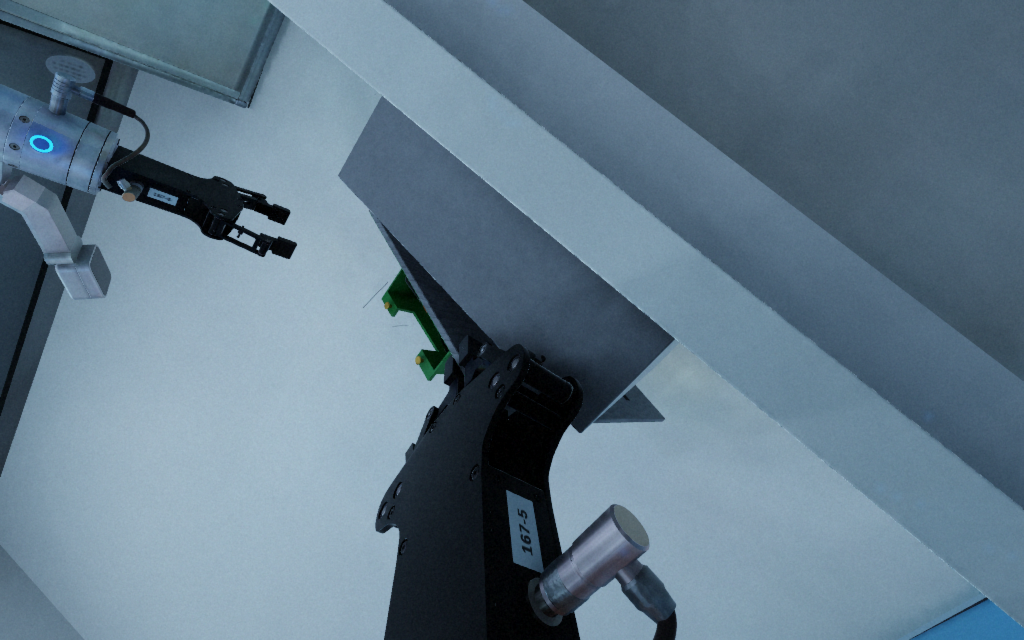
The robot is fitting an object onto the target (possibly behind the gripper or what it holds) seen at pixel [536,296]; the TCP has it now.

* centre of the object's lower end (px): [535, 325]
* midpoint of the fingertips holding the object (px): [472, 355]
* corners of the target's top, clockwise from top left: [335, 175], [520, 244], [655, 367], [579, 436]
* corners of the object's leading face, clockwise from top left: [371, 206], [550, 288], [665, 418], [498, 419]
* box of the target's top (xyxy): [335, 175, 655, 436]
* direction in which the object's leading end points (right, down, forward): [0.61, -0.72, -0.31]
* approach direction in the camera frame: [0.60, -0.74, -0.31]
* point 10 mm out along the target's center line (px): [528, 305]
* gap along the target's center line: 1.60 cm
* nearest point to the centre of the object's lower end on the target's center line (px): [523, 311]
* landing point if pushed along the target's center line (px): [548, 309]
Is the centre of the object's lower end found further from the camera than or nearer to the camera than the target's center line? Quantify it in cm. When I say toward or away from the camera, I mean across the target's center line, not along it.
Hard to tell from this view: somewhere between 1.80 cm nearer and 0.30 cm nearer. I'd look again from closer, or from another side.
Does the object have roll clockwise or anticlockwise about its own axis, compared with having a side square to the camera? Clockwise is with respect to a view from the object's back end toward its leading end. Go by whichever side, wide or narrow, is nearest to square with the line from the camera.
anticlockwise
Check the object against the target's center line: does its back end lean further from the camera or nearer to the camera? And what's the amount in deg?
0.5° further
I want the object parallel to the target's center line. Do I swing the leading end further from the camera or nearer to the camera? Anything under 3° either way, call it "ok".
ok
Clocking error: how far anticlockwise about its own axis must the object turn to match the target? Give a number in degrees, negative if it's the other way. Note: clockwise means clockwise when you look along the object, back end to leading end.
-16.5
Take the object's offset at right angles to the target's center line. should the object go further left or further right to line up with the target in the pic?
further left
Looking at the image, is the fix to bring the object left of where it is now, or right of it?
The fix is to bring it left.
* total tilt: 1.3°
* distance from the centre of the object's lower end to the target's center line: 1.54 cm
